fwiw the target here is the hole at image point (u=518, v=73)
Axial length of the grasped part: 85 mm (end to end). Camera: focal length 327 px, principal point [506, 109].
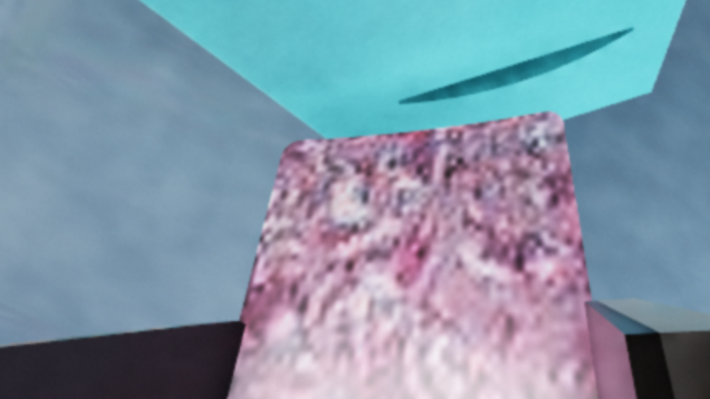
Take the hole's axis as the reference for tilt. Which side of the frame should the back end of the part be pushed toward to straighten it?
Right

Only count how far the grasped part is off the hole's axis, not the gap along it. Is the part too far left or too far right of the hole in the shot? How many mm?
Left, 24 mm

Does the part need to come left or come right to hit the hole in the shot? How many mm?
Right, 24 mm

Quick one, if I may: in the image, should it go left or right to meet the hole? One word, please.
right

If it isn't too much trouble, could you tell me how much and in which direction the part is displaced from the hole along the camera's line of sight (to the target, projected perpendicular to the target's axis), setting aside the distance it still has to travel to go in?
9 mm toward the camera

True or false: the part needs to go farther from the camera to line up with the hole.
True

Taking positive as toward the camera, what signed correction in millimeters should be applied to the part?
-9 mm

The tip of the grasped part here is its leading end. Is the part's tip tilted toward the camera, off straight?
Yes.
